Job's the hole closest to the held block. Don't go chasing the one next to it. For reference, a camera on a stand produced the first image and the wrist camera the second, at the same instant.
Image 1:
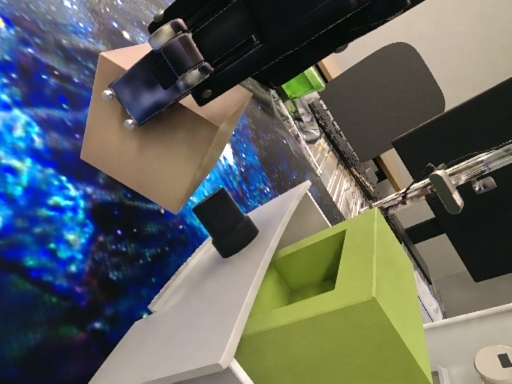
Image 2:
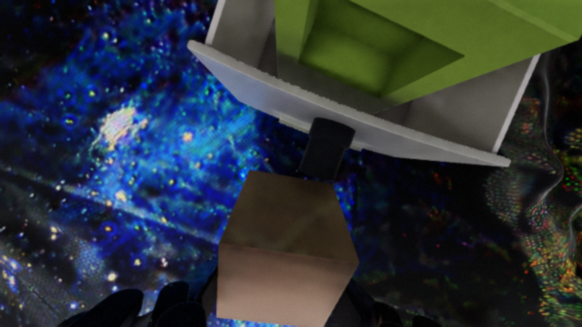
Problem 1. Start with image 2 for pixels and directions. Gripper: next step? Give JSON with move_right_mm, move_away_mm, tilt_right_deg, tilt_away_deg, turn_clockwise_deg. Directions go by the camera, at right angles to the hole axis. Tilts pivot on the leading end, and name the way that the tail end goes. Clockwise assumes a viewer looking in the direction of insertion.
{"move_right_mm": 3.1, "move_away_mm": 0.7, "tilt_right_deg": -6, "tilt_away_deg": -24, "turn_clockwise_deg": -3}
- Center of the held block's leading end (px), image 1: [216, 152]
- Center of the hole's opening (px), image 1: [294, 272]
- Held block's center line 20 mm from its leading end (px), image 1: [185, 133]
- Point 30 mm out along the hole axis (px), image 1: [266, 231]
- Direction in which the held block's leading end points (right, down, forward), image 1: [0.85, 0.52, 0.06]
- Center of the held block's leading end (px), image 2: [292, 205]
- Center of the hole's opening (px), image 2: [357, 60]
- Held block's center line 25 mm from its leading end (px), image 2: [283, 237]
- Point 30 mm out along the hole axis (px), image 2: [334, 115]
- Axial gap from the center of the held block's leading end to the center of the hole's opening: 83.0 mm
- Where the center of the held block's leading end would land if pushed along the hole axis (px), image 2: [351, 57]
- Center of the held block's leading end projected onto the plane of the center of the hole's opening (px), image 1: [295, 269]
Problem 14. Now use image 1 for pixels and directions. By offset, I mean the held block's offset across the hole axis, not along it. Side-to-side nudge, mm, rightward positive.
-1.8 mm
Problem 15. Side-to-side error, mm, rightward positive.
1.8 mm
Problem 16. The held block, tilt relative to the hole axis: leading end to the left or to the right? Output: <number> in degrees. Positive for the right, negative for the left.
25
